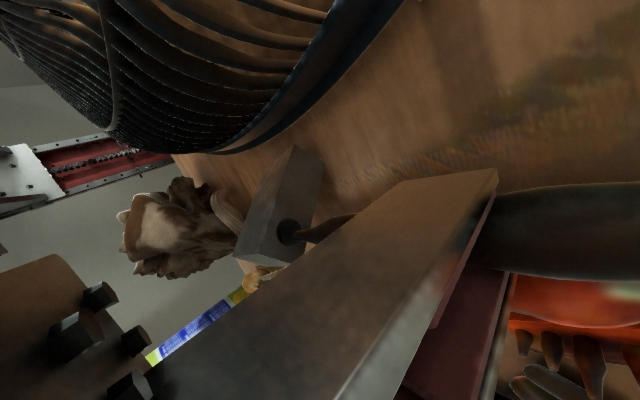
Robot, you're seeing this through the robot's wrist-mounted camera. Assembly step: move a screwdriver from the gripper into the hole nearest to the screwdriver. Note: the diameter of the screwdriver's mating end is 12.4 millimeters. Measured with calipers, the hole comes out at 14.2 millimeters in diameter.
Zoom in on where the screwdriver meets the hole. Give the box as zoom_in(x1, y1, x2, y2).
zoom_in(240, 170, 340, 270)
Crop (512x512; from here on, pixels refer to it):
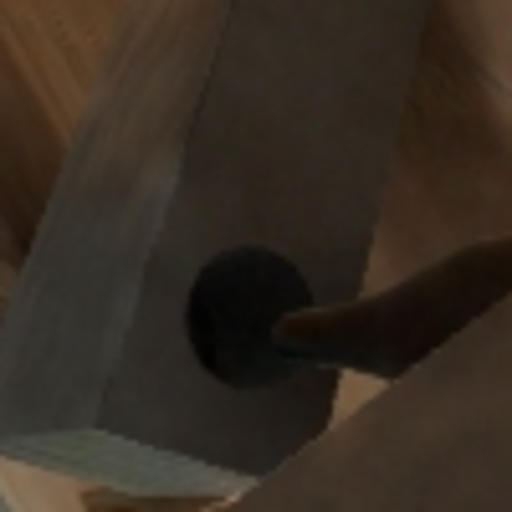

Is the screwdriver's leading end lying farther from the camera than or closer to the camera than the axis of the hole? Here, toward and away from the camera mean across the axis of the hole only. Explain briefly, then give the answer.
Leading end at [285, 337], hole at [253, 317]
Gap along the axis ≈ 0.2 mm
Pushed straight in, it lands at [284, 337]
Its miss has a component of 25.8 px farther from the camera
Scale that way ≈ 8.98 px/mm
Offset = 25.8 / 8.98 = 2.9 mm
Answer: Farther

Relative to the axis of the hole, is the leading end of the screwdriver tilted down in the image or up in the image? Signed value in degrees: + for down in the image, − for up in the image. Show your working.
Leading end at [285, 337]
20 mm back along its center line: [431, 335]
If it were straight, that would be at [403, 311]
The difference has a component of 29.2 px down in the image
At about 11.89 px/mm, that's 29.2 / 11.89 = 2.5 mm
Its back end leans asin(2.5 / 20) = 7° that way, so its leading end points up in the image
Answer: -7

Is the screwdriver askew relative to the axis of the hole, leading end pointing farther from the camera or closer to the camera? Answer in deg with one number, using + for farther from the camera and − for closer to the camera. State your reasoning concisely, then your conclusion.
Leading end at [285, 337]
20 mm back along its center line: [431, 335]
If it were straight, that would be at [403, 311]
The difference has a component of 23.5 px farther from the camera
At about 9.37 px/mm, that's 23.5 / 9.37 = 2.5 mm
Its back end leans asin(2.5 / 20) = 7° that way, so its leading end points closer to the camera
Answer: -7

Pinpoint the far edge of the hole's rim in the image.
[314, 303]

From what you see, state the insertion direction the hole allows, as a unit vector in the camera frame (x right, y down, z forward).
[-0.59, 0.24, 0.77]

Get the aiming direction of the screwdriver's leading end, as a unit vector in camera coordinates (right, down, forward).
[-0.70, 0.13, 0.70]

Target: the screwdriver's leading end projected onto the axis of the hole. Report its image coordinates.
[254, 317]
